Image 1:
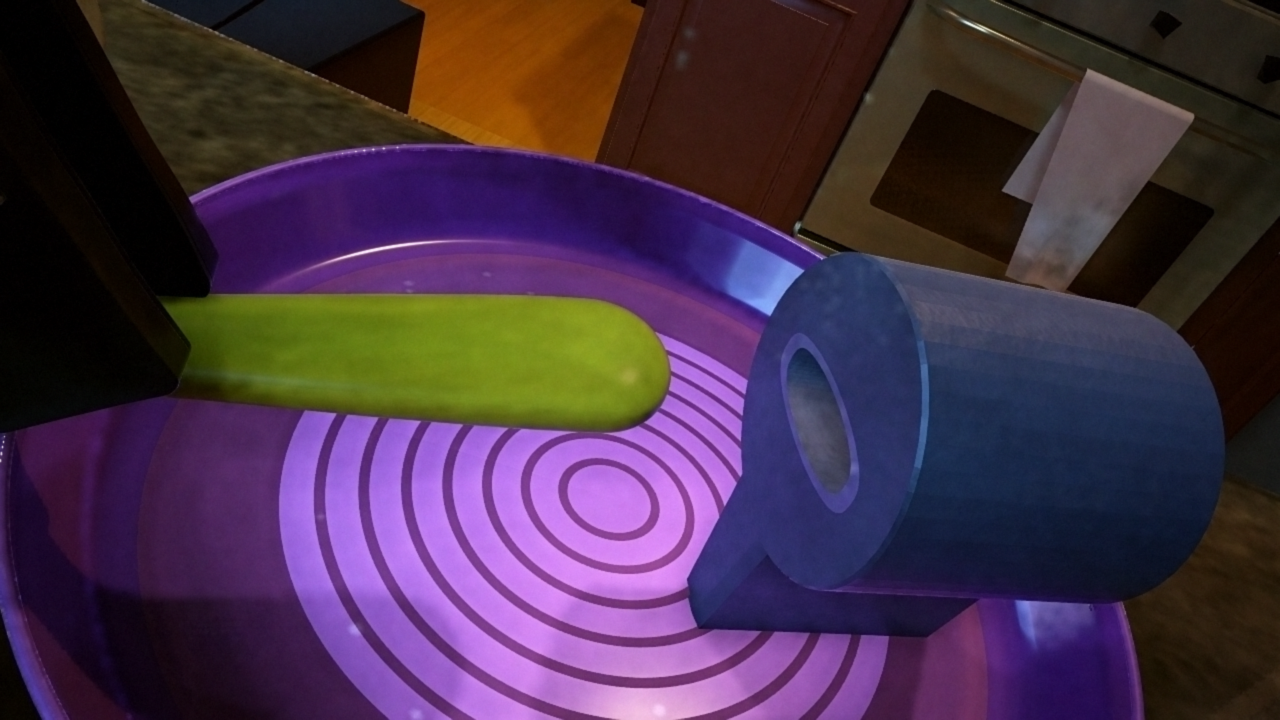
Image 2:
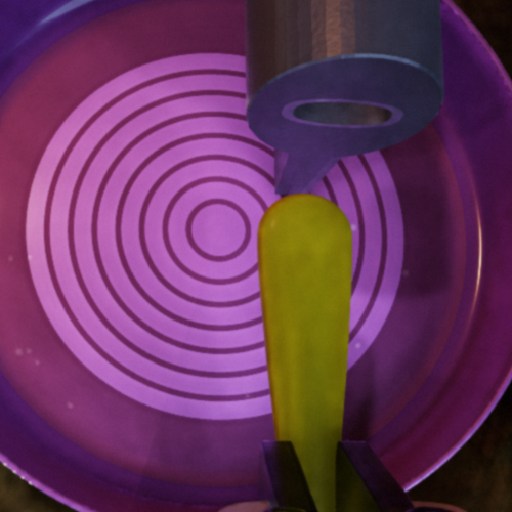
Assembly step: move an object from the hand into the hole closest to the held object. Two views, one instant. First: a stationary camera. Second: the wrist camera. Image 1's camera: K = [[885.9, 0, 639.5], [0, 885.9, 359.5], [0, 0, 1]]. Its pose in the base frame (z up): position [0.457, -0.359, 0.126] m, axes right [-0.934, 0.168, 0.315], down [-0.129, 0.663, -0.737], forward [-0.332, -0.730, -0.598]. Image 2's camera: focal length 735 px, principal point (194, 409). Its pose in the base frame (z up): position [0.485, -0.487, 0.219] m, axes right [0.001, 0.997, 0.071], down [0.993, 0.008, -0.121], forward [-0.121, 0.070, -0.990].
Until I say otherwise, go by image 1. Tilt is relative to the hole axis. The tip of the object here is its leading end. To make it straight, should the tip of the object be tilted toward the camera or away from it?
The tip should be tilted 3° away from the camera.
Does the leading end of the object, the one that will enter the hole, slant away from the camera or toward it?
toward
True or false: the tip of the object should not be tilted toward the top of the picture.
True
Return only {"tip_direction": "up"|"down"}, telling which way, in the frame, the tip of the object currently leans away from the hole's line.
{"tip_direction": "up"}
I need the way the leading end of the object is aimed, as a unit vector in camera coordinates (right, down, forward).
[0.96, 0.05, 0.28]
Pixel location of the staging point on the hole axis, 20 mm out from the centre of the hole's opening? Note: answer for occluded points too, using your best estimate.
(683, 400)
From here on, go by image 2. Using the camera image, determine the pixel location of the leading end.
(303, 193)
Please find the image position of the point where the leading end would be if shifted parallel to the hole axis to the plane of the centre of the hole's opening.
(302, 117)
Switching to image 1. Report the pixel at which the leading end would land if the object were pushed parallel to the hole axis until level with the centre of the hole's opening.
(790, 382)
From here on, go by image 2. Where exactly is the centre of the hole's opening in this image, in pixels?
(342, 113)
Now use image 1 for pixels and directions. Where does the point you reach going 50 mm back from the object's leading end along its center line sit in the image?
(286, 346)
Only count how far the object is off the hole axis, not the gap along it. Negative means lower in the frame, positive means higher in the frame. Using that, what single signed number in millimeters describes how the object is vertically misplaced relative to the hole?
+4.4 mm
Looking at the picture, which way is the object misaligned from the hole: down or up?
Up
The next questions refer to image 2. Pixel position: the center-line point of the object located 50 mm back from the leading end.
(306, 402)
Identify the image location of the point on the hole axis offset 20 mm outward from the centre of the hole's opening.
(344, 193)
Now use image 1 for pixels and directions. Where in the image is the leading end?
(668, 365)
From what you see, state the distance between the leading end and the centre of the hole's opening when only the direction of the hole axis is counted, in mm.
19.5 mm
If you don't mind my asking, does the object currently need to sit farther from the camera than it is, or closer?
closer
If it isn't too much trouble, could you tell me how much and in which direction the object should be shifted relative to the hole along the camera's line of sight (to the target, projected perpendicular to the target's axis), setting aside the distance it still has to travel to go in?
8.5 mm toward the camera
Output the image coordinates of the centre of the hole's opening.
(816, 417)
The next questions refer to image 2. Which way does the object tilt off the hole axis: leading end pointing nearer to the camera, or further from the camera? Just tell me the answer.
nearer
